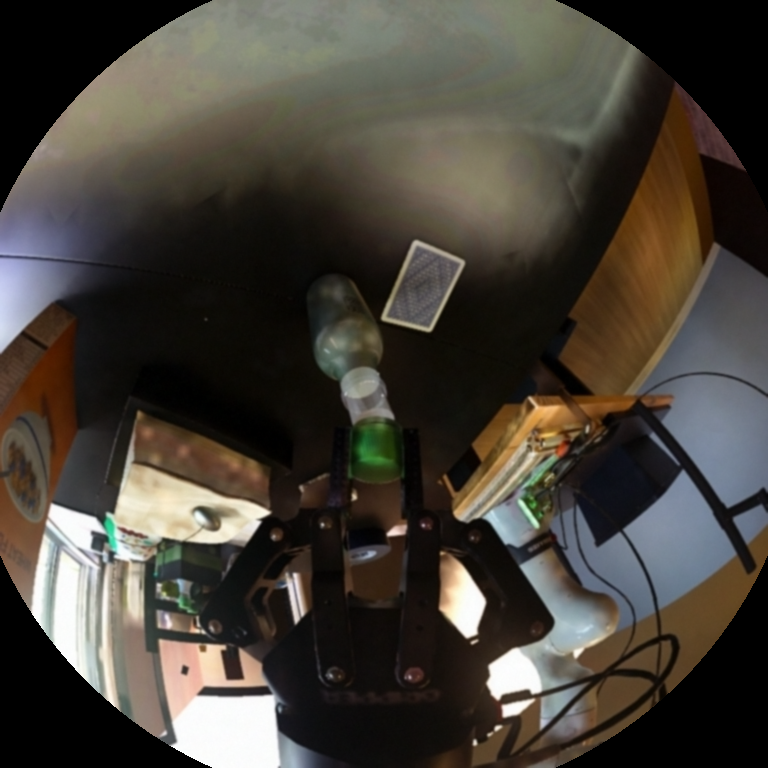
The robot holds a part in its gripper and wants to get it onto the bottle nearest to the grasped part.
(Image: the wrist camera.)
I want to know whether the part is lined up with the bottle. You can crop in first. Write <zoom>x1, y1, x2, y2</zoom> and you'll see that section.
<zoom>330, 390, 430, 490</zoom>
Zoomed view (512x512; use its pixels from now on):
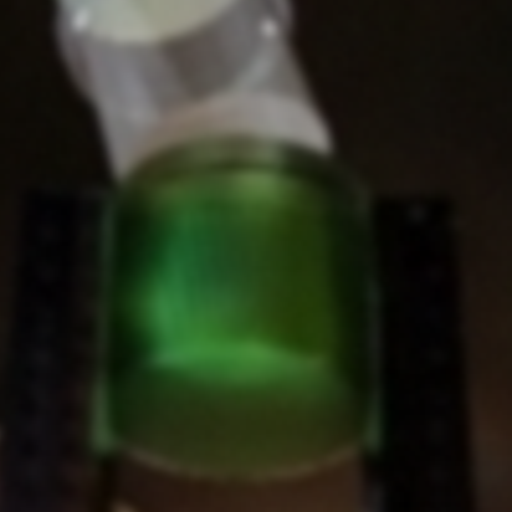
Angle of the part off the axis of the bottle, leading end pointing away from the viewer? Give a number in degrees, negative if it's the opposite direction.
-1
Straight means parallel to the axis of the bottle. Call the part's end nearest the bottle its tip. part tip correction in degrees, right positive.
-17
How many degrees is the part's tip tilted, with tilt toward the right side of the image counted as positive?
17°
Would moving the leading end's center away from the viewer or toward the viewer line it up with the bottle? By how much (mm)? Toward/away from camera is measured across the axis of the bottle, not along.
2.2 mm toward
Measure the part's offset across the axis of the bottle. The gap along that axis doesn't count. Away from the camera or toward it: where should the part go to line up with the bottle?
Toward it
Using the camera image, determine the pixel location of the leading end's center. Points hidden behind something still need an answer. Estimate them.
(241, 213)
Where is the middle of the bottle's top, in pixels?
(227, 171)
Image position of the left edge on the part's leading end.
(115, 226)
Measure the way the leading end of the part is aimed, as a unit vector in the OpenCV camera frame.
[0.00, -0.71, 0.70]
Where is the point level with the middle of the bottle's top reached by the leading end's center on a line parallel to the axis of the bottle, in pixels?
(231, 185)
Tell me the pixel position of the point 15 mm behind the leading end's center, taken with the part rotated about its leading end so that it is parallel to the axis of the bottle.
(285, 337)
